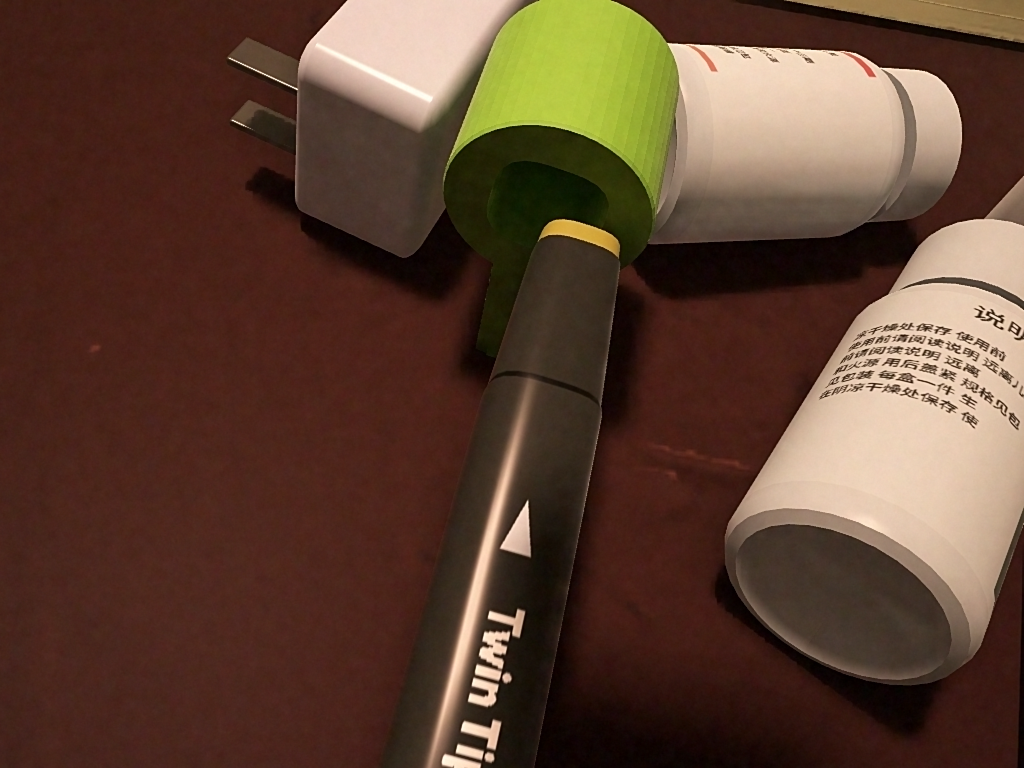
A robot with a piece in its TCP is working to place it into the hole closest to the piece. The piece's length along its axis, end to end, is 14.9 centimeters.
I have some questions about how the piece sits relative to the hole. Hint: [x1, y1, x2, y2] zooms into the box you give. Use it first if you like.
[310, 30, 810, 530]
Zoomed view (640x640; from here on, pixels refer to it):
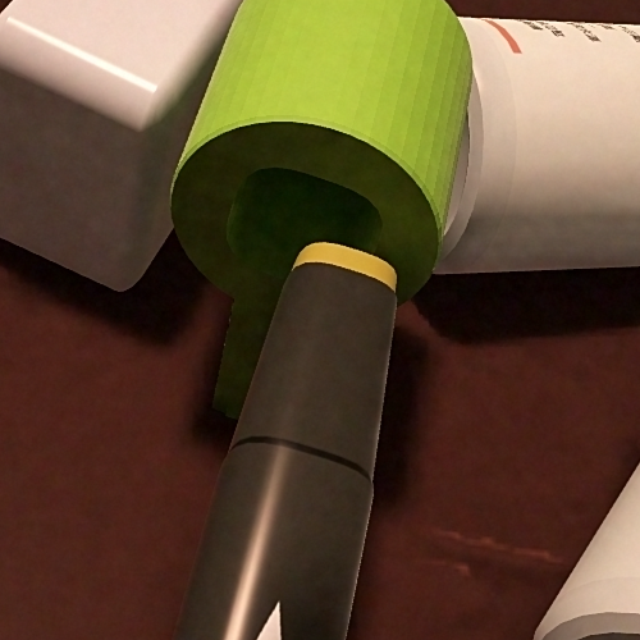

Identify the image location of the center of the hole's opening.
(302, 231)

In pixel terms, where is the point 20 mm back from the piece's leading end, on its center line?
(306, 435)

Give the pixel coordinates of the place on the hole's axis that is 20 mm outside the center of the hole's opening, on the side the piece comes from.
(261, 376)

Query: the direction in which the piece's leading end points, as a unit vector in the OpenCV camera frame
[0.22, -0.85, 0.47]

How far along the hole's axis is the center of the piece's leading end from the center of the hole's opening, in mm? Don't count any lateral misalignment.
1.9 mm

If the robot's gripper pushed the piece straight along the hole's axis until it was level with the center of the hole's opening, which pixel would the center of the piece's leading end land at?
(346, 263)

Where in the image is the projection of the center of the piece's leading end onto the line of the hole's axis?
(298, 244)

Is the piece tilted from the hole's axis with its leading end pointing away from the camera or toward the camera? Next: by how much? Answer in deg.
6.1° toward

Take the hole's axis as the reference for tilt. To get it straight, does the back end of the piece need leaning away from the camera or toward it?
Toward the camera

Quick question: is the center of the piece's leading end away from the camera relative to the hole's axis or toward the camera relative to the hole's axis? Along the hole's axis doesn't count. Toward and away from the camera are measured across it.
away
